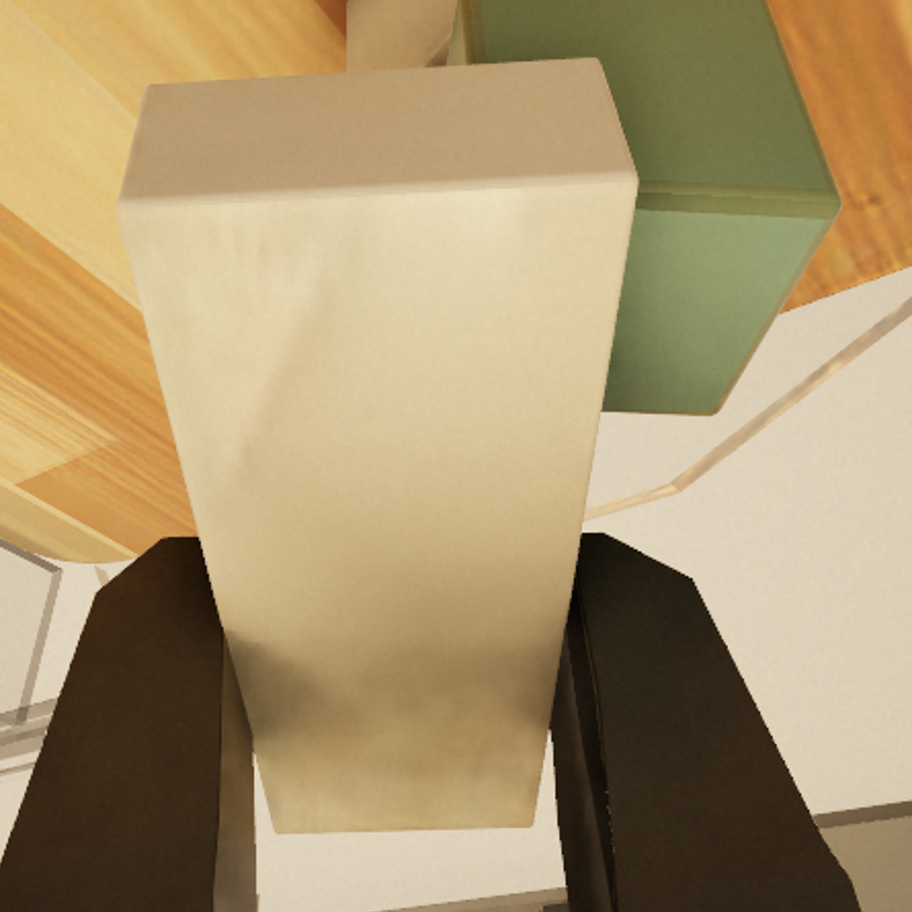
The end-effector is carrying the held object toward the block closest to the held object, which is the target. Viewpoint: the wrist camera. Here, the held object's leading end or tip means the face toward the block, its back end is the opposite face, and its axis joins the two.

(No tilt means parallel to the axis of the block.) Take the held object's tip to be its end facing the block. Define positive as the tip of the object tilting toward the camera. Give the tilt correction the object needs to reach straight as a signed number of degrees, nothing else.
7
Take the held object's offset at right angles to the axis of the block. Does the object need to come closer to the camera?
Yes.
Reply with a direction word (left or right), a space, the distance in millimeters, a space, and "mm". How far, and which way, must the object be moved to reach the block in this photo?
right 21.9 mm
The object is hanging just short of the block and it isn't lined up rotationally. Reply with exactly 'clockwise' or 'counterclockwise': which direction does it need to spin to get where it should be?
clockwise
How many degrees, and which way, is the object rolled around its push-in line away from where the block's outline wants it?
7° counterclockwise.
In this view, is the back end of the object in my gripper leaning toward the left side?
No
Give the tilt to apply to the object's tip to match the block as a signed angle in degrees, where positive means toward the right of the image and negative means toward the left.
+2°
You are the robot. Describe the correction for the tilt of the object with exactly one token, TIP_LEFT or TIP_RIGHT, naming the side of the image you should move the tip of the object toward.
TIP_RIGHT
